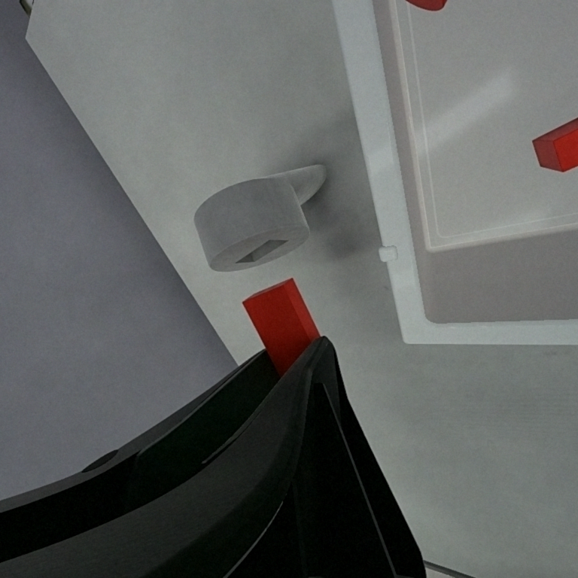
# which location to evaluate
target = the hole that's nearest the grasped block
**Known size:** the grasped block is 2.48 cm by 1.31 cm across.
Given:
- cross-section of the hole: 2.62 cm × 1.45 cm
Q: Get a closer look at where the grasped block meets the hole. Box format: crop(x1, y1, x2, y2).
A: crop(130, 210, 330, 410)
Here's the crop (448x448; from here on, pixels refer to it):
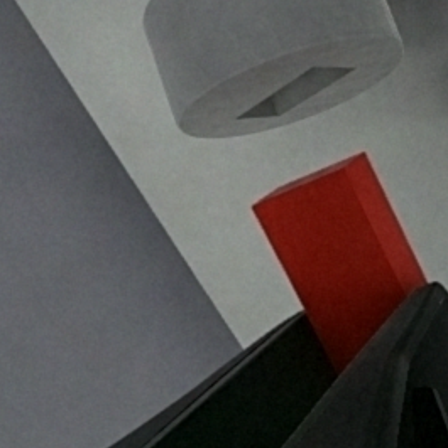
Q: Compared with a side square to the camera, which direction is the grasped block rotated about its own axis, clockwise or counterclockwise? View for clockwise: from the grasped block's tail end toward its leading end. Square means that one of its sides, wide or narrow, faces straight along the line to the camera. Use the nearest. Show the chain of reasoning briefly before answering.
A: Across its leading end, its midline runs from x=264, y=196 to x=355, y=158
Square to the camera, that would run from x=255, y=203 to x=358, y=153
So it's rolled about 31° counterclockwise
Answer: counterclockwise
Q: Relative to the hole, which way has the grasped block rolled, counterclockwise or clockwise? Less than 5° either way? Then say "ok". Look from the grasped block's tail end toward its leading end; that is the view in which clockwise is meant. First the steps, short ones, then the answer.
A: Across its leading end, its midline runs from x=264, y=196 to x=355, y=158
Matched to the hole, that would run from x=269, y=192 to x=350, y=162
So it's rolled about 10° clockwise
Answer: clockwise
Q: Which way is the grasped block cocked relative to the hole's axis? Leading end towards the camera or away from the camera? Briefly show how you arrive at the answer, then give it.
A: If it were straight, the grasped block would be seen about 82° from end-on
It's seen about 96° from end-on
Its tail end leans 96 - 82 = 14° away from the camera, so its leading end points towards the camera
Answer: towards
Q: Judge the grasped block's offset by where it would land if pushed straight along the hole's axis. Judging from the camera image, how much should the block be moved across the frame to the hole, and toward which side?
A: 3.7 mm toward the right
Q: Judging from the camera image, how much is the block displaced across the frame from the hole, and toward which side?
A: 3.7 mm toward the left
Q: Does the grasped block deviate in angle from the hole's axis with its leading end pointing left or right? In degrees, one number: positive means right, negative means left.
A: -6
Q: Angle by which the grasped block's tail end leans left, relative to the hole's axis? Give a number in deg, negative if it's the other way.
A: -6
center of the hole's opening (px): x=294, y=94
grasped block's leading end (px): x=307, y=178
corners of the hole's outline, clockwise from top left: x=234, y=119, x=313, y=66, x=357, y=67, x=279, y=116
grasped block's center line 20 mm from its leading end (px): x=347, y=258
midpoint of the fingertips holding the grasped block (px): x=356, y=299
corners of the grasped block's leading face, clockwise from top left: x=249, y=206, x=277, y=186, x=365, y=150, x=343, y=167
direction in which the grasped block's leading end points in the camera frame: [-0.43, -0.89, -0.14]
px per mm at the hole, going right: 4.5
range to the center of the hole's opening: 12.7 cm
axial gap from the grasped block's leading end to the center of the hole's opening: 18.6 mm
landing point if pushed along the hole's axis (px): x=279, y=100
